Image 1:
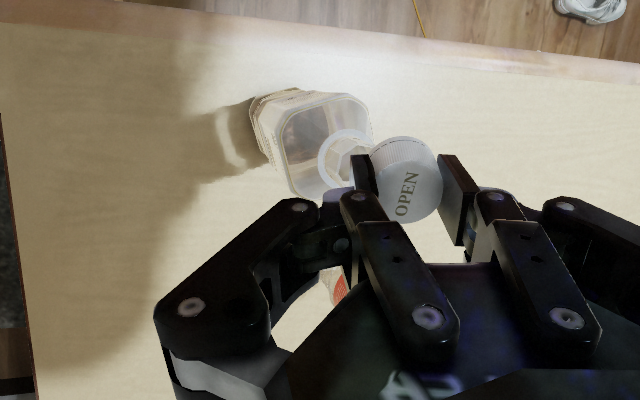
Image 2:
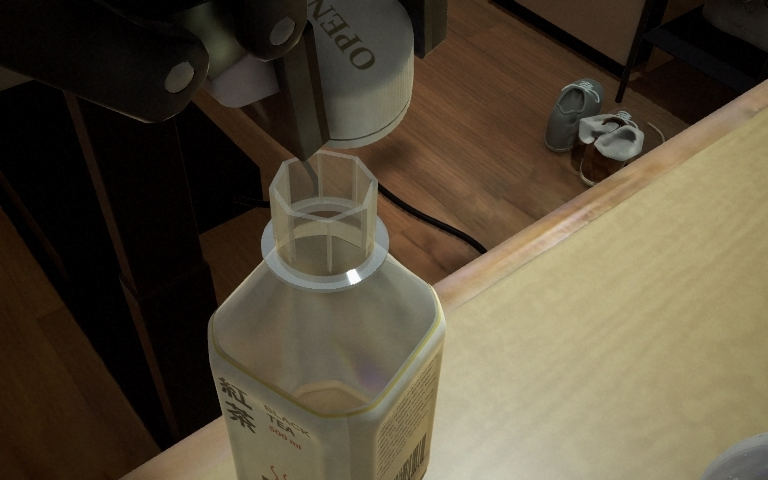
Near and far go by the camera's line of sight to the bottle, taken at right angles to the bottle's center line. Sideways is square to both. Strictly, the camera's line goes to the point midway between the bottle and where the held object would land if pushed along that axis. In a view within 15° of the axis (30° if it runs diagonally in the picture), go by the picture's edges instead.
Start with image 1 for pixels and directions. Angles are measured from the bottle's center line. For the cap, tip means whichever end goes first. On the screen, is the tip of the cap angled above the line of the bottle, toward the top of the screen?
Yes
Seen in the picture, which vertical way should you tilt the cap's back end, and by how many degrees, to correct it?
Up, 21°
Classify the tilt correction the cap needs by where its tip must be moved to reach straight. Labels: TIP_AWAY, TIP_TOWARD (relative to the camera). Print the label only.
TIP_TOWARD
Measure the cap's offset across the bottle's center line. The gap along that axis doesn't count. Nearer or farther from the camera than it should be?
farther
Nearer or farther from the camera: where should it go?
nearer
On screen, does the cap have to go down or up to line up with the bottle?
Down
